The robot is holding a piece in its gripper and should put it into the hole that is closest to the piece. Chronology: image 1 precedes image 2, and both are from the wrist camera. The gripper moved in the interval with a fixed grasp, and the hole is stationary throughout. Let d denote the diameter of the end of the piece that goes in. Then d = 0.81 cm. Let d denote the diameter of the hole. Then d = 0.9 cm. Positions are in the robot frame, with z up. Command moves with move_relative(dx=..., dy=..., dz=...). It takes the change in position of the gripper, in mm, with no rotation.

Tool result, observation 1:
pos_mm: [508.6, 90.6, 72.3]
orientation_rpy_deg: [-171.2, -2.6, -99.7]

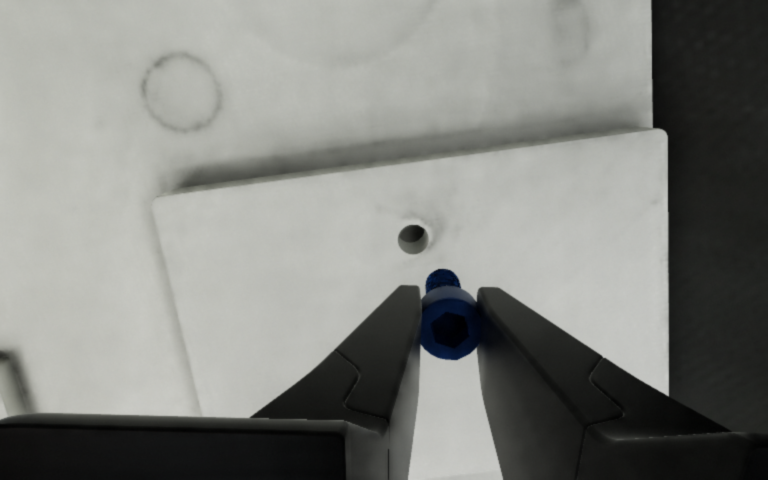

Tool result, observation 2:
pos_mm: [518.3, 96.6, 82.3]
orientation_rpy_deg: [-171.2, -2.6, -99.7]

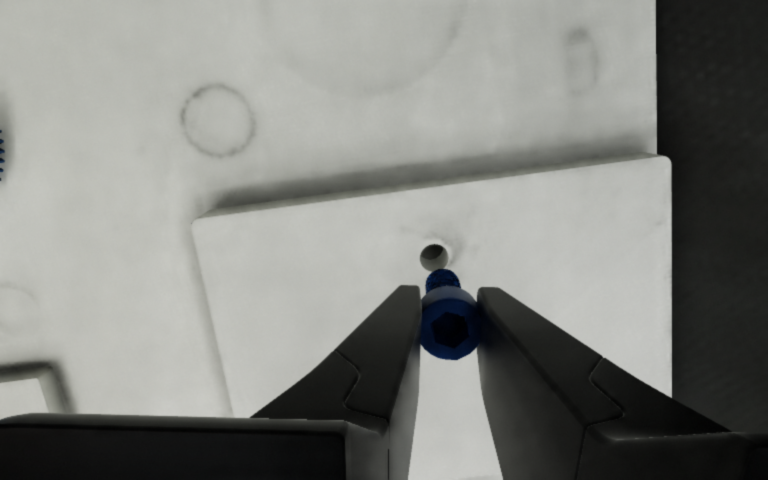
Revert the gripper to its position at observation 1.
move_relative(dx=-9.7, dy=-6.0, dz=-10.0)
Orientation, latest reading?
[-171.2, -2.6, -99.7]
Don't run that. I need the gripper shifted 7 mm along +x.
move_relative(dx=7.0, dy=0.0, dz=0.0)
